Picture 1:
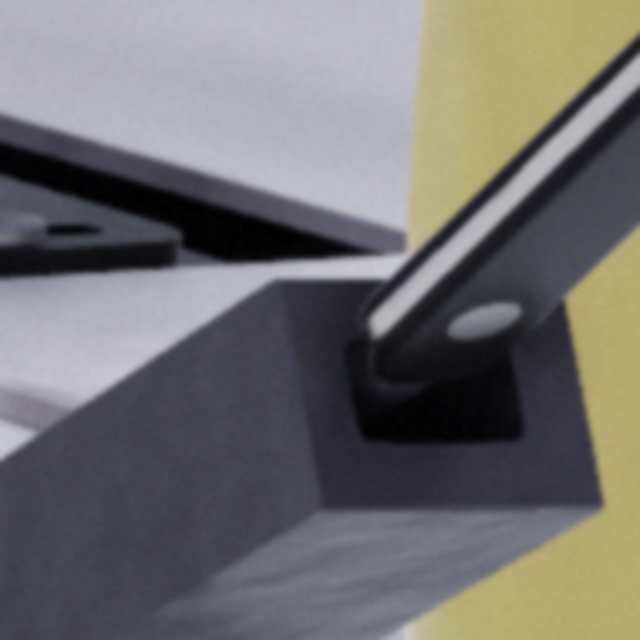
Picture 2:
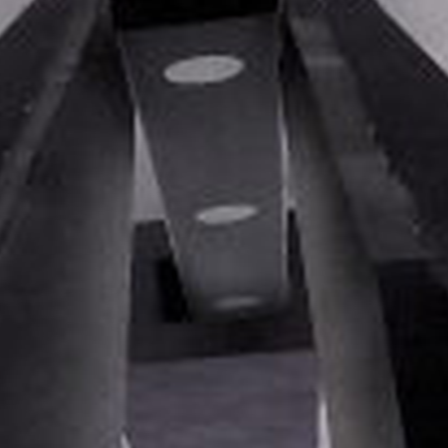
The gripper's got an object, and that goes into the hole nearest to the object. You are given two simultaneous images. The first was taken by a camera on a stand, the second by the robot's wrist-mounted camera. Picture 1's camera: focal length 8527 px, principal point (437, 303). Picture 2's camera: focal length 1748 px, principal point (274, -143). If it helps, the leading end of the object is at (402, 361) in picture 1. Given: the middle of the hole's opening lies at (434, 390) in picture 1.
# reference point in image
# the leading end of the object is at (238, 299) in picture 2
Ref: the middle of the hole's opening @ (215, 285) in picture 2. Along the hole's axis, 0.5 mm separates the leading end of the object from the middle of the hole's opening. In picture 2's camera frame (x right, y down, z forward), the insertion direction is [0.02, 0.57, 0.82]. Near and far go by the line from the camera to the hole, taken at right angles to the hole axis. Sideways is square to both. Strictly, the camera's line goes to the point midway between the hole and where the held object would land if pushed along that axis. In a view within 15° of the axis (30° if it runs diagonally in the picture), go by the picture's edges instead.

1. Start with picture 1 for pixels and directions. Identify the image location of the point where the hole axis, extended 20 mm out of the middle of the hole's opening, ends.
(560, 312)

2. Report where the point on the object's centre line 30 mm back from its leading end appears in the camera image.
(580, 187)

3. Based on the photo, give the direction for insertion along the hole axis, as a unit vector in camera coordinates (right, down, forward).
[-0.52, 0.33, 0.79]

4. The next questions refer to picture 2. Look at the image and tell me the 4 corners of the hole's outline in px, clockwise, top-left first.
(152, 258), (273, 248), (279, 313), (154, 323)

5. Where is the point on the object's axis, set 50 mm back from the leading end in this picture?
(225, 207)

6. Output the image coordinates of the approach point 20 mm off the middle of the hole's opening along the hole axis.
(208, 228)

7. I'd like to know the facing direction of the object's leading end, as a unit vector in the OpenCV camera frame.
[0.01, 0.43, 0.90]

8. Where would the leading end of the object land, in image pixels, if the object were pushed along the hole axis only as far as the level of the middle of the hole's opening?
(238, 301)

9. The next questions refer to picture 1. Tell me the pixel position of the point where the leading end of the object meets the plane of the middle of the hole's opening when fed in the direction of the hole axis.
(399, 362)

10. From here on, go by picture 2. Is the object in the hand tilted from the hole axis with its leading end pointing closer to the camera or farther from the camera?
Farther

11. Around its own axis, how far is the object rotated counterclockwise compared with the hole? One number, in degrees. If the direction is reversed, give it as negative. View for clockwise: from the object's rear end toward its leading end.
+2.4

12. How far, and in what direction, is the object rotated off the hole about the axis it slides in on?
2.4 degrees counterclockwise

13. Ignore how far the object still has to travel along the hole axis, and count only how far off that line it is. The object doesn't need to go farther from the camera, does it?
Yes, it does.

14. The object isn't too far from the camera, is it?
No, it isn't.

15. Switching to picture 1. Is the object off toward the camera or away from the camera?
toward the camera

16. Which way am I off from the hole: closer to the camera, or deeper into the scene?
Closer to the camera.
